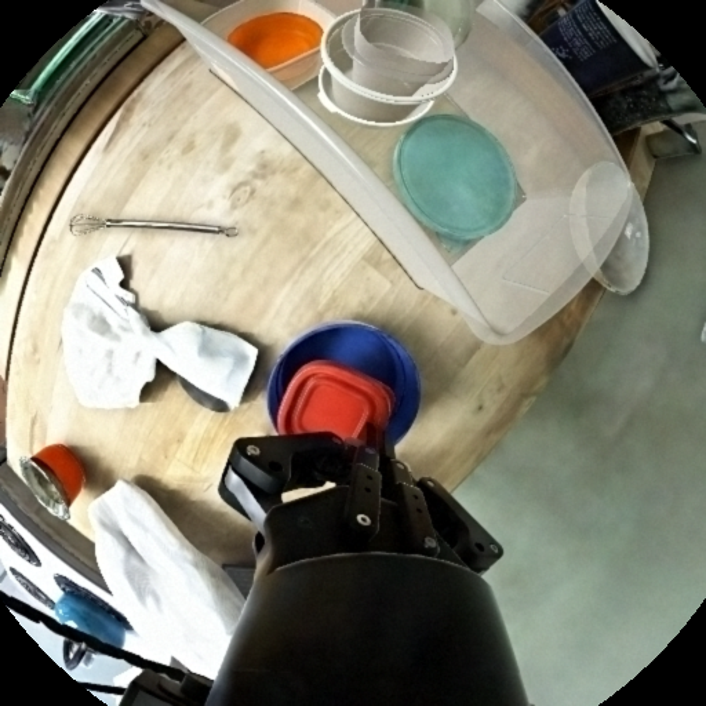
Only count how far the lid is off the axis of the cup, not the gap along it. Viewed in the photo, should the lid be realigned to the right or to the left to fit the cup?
Right
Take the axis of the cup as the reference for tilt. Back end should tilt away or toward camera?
away
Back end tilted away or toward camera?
toward
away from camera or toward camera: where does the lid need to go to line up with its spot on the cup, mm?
toward camera, 3 mm
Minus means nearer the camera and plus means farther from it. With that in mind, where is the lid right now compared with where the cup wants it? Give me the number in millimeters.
+3 mm
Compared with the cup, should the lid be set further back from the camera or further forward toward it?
Further forward
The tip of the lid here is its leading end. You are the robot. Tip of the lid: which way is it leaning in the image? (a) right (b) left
a
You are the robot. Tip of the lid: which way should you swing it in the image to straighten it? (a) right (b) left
b
